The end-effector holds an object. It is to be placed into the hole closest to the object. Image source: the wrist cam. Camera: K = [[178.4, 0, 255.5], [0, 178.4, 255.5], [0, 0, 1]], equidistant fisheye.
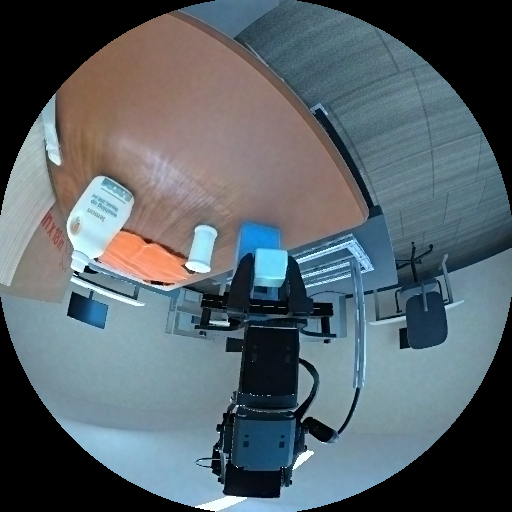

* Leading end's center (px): [268, 273]
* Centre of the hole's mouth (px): [258, 277]
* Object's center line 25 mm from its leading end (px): [271, 262]
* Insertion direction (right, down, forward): [-0.26, 0.40, 0.88]
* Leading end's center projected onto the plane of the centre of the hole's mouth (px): [263, 278]
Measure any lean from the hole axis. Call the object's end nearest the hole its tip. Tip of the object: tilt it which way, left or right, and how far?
14° to the left
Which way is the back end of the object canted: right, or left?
It's canted left.
